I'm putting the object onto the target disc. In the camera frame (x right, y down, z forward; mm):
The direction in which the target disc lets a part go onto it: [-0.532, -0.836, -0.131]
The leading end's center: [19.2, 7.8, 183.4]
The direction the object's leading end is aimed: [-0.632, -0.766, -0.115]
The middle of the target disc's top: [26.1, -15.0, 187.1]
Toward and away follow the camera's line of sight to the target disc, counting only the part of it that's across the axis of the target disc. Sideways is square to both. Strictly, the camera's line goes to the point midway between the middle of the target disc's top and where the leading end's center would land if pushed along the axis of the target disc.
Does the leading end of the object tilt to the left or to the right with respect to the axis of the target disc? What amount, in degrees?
7° left
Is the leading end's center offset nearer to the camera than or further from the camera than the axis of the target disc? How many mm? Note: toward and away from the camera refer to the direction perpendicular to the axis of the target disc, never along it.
8 mm nearer
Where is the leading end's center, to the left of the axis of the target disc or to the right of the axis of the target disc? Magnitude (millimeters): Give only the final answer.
17 mm left
